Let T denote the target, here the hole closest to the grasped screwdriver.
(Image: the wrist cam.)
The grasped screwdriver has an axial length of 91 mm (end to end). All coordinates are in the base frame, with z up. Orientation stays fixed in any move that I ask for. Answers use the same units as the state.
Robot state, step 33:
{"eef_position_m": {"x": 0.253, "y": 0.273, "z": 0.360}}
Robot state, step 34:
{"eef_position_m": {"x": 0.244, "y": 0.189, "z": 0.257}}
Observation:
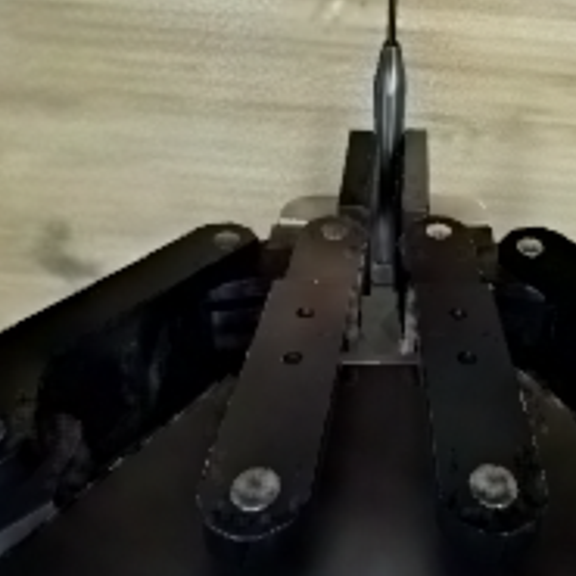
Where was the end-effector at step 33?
{"x": 0.253, "y": 0.273, "z": 0.360}
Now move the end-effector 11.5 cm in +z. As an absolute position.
{"x": 0.244, "y": 0.189, "z": 0.372}
